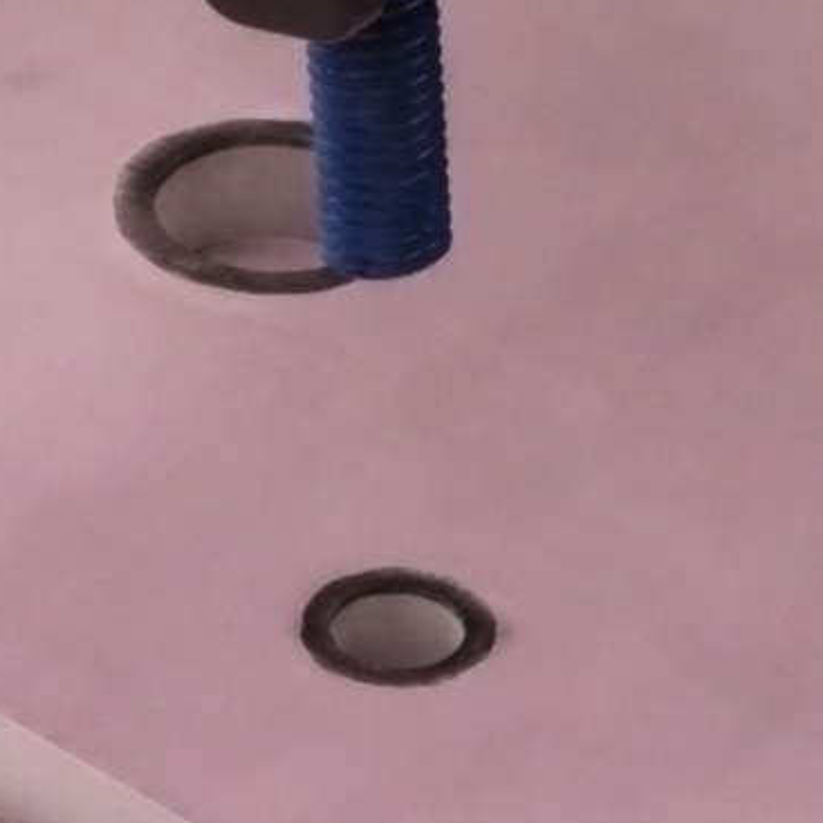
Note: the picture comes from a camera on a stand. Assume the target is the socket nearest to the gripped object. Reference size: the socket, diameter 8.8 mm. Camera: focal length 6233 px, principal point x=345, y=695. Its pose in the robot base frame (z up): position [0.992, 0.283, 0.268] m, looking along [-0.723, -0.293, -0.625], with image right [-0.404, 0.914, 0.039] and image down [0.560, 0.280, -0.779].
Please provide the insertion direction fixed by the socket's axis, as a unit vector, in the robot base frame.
[0.00, 0.00, -1.00]

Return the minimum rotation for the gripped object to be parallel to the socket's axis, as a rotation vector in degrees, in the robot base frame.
[-7, 3, 0]

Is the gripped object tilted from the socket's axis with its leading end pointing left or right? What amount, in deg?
6° right

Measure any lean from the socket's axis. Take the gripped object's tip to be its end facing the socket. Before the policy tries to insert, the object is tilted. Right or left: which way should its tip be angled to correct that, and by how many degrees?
Left, 6 degrees

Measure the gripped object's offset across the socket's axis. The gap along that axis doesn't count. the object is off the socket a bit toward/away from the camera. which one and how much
toward, 6.2 mm

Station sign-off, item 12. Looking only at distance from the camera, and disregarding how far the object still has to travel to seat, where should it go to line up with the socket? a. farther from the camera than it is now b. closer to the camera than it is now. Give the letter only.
a

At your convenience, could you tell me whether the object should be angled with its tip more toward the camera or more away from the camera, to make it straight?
Away

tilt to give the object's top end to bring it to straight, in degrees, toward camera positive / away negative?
+5°

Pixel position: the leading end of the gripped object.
x=387, y=250

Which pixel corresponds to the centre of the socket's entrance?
x=397, y=626

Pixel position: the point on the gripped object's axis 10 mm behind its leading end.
x=377, y=106

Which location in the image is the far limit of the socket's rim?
x=400, y=585

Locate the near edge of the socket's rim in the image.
x=395, y=669

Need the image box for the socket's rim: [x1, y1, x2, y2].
[330, 585, 465, 668]

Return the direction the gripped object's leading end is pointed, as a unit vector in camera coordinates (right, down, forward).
[0.06, 0.84, 0.55]

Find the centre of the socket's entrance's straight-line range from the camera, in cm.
41.0 cm

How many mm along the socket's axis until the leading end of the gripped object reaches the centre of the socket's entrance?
34.2 mm

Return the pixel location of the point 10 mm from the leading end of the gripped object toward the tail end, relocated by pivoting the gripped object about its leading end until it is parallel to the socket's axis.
x=394, y=114

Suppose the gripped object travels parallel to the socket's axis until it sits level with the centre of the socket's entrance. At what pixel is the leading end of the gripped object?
x=364, y=684
